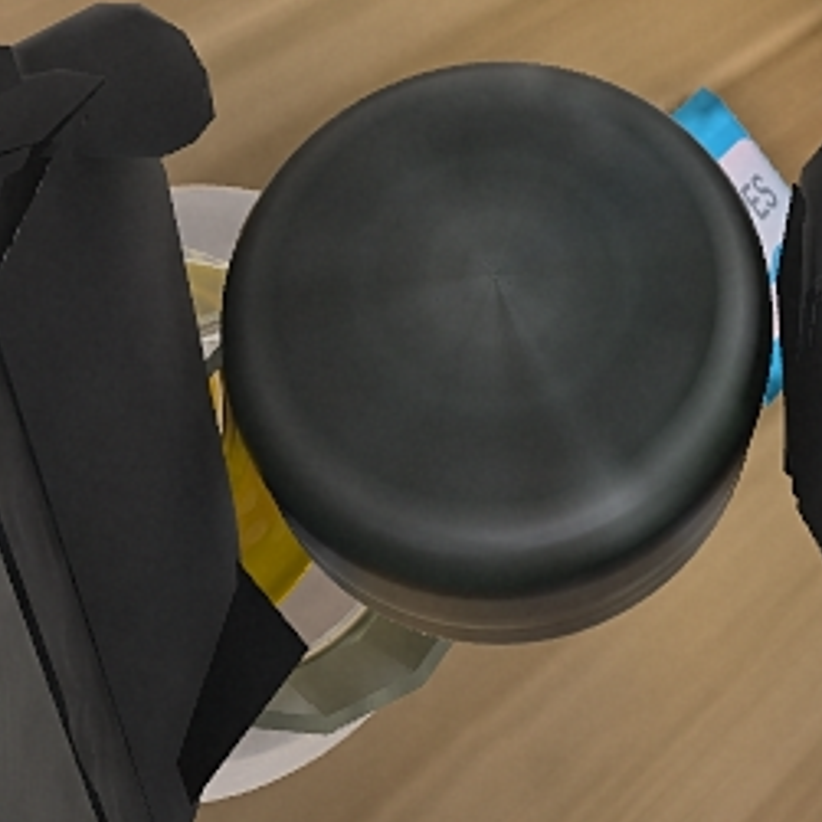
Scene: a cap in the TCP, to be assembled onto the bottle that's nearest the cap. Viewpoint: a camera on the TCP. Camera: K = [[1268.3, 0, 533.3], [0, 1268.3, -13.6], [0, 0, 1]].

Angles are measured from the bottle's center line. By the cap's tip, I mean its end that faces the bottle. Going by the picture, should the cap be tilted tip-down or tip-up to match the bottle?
tip-up

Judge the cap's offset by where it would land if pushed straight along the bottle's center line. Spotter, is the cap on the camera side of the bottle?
No

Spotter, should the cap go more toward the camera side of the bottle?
Yes

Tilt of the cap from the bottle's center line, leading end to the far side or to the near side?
far side

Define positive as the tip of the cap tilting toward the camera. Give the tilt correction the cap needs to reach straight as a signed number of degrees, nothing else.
30

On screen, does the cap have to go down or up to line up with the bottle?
Down

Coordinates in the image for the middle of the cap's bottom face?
[504, 374]

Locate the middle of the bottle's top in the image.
[322, 512]

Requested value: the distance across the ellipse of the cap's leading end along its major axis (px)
498

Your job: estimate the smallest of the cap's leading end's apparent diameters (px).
484

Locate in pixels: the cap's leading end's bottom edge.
[454, 644]

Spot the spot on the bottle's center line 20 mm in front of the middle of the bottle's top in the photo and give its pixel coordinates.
[398, 540]

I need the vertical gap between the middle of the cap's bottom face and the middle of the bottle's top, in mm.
17.1

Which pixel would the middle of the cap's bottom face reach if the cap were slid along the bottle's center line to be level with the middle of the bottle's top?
[431, 372]

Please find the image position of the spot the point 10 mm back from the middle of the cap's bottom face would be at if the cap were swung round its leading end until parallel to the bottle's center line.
[558, 375]
